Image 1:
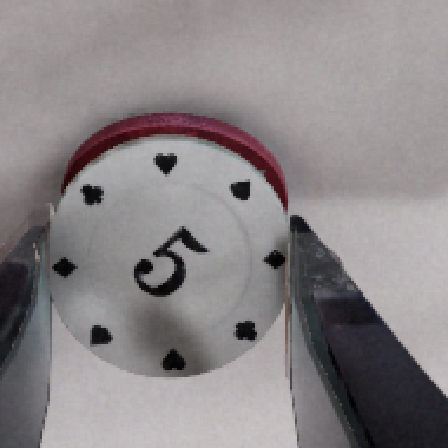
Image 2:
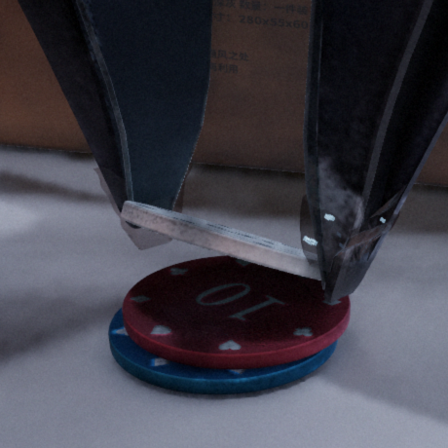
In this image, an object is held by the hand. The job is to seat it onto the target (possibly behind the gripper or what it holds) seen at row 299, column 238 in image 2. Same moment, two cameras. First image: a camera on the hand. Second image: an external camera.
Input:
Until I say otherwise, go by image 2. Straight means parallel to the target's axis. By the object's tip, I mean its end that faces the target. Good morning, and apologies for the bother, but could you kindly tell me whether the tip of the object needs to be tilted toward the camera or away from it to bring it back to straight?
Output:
Away
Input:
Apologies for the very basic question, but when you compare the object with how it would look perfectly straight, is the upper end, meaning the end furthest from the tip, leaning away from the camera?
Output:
Yes
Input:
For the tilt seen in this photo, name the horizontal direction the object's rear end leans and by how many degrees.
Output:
Right, 18°
